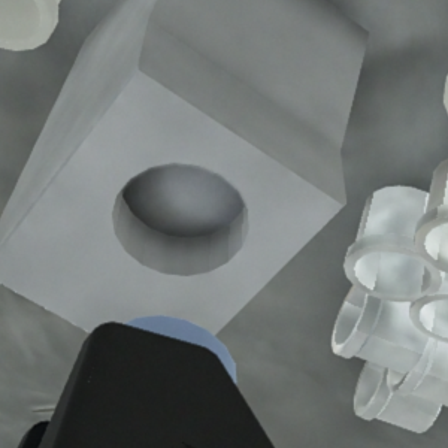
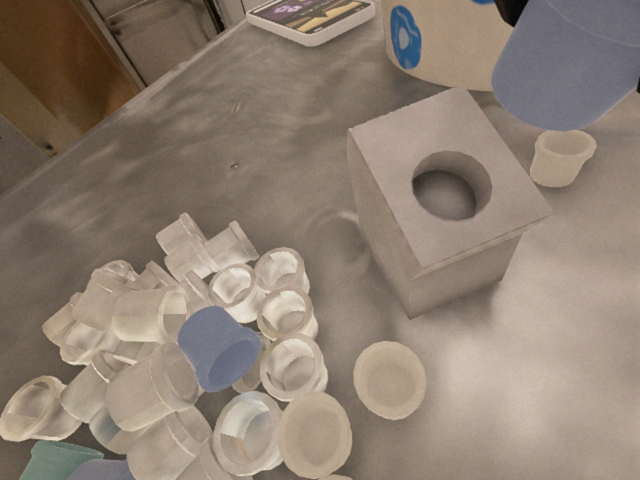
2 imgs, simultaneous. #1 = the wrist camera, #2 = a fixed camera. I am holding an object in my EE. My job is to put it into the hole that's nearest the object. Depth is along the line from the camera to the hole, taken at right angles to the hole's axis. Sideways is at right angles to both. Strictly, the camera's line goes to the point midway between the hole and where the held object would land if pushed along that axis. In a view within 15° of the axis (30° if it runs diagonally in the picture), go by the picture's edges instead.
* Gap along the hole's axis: 35.4 mm
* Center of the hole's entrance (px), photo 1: (180, 221)
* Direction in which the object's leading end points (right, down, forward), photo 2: [0.01, 0.38, 0.92]
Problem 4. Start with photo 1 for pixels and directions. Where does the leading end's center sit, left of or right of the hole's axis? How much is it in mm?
Right, 0.6 mm
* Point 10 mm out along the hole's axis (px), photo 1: (175, 262)
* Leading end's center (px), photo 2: (545, 90)
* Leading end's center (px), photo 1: (168, 367)
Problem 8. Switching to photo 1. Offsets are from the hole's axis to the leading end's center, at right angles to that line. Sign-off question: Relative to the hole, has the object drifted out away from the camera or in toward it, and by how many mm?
In toward the camera, 3.6 mm
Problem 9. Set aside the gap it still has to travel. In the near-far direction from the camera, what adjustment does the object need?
Move it farther from the camera.
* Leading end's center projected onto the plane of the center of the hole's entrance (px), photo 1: (186, 202)
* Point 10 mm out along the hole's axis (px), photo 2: (465, 164)
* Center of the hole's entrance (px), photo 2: (451, 184)
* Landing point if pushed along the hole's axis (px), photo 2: (462, 193)
